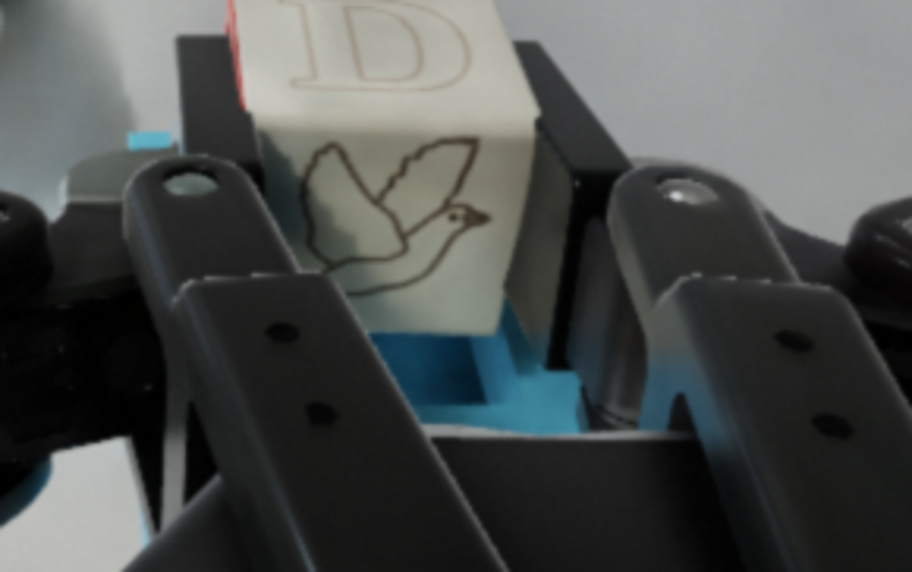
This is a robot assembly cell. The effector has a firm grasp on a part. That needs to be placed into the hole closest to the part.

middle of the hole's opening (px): (364, 304)
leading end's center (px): (344, 253)
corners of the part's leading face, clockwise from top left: (211, 175), (450, 183), (497, 343), (222, 333)
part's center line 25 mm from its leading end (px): (370, 79)
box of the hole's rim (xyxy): [223, 209, 525, 413]
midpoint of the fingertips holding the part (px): (348, 116)
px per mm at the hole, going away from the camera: 6.1
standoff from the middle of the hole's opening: 8.5 mm
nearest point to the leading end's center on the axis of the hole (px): (370, 258)
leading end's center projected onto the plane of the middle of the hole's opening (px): (338, 299)

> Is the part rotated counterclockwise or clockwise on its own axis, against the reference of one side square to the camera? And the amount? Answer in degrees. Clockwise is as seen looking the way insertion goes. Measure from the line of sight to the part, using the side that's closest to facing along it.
counterclockwise, 11.9 deg

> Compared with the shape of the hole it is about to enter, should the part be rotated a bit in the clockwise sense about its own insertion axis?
No

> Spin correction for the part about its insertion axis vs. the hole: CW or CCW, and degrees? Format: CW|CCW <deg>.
CCW 2.9

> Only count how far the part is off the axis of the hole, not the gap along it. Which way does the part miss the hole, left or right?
left

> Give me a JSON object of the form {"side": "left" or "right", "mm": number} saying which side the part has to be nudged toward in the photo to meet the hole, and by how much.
{"side": "right", "mm": 3.2}

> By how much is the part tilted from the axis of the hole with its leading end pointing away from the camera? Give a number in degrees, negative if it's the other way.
-8.2

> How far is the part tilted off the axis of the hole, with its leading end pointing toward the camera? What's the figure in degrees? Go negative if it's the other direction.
8.2
